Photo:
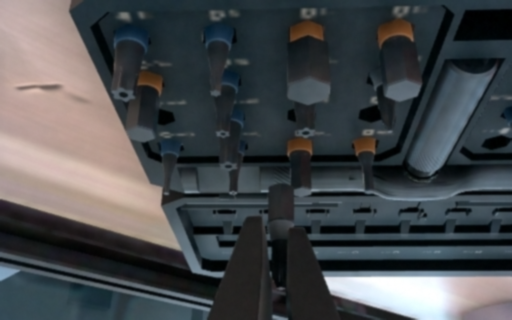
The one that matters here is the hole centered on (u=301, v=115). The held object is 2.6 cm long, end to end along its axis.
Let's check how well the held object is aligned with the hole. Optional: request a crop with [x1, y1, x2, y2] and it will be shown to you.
[120, 50, 390, 320]
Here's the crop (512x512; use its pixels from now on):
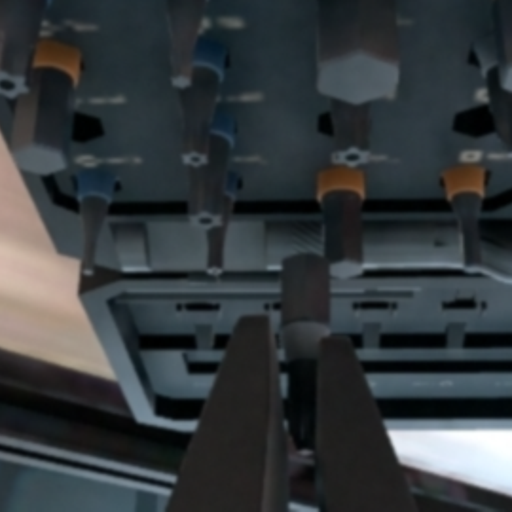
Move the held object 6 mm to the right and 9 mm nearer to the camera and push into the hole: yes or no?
Yes. It's already straight, so go ahead.
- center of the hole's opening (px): (343, 123)
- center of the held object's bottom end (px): (305, 261)
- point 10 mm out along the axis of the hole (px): (346, 189)
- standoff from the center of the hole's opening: 16 mm
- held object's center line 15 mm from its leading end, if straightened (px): (307, 369)
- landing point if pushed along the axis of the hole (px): (304, 159)
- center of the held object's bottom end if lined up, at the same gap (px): (347, 230)
